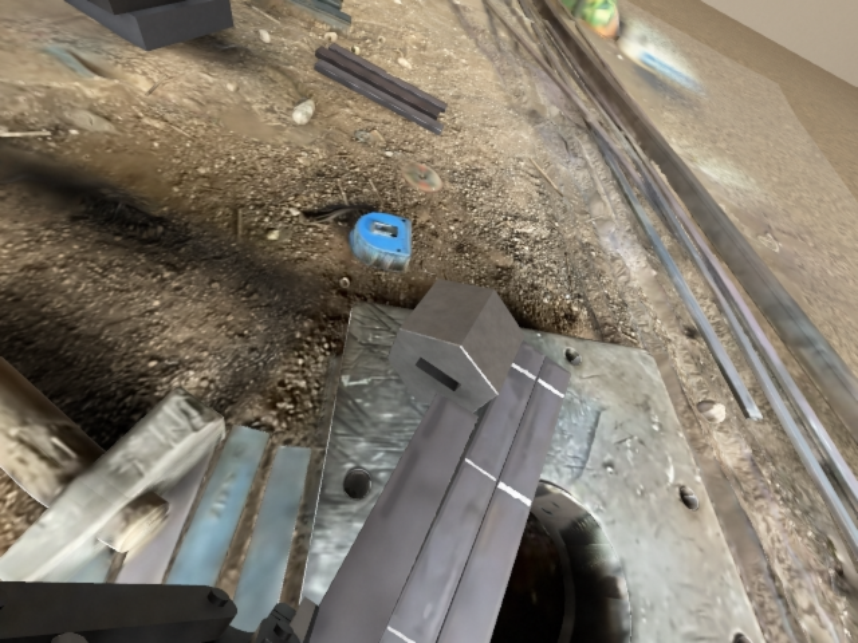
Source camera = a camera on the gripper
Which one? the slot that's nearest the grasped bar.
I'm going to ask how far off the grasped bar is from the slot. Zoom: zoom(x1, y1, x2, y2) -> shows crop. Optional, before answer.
zoom(270, 240, 610, 580)
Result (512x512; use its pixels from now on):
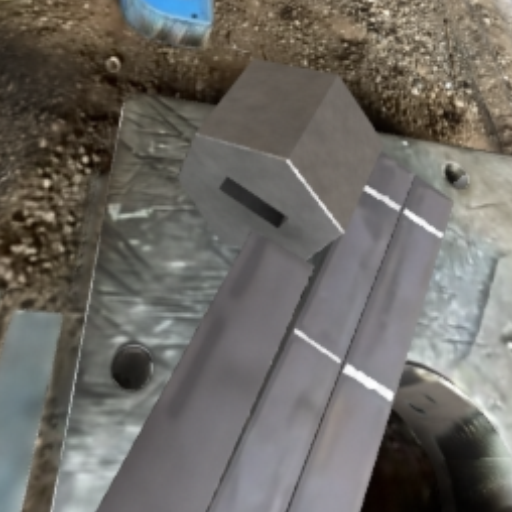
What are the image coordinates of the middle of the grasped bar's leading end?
x=279, y=251
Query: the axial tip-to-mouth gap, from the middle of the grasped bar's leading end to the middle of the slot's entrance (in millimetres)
11.7 mm
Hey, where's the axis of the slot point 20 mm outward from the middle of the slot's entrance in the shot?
x=226, y=245
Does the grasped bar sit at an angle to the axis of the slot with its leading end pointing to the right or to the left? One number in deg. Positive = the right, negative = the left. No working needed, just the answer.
-1.3
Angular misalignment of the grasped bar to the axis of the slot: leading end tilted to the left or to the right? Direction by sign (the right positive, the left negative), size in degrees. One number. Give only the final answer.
-1.3
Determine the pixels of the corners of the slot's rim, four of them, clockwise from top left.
x=226, y=175, x=289, y=217, x=278, y=228, x=218, y=188
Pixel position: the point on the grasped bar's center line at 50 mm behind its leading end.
x=210, y=390
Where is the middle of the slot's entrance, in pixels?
x=252, y=202
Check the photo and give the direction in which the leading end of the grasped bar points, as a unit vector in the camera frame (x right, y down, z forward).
[0.45, -0.67, 0.59]
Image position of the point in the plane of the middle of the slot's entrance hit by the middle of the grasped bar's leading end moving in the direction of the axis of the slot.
x=293, y=225
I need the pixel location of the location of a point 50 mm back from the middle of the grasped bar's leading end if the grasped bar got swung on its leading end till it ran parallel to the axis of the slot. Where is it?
x=207, y=388
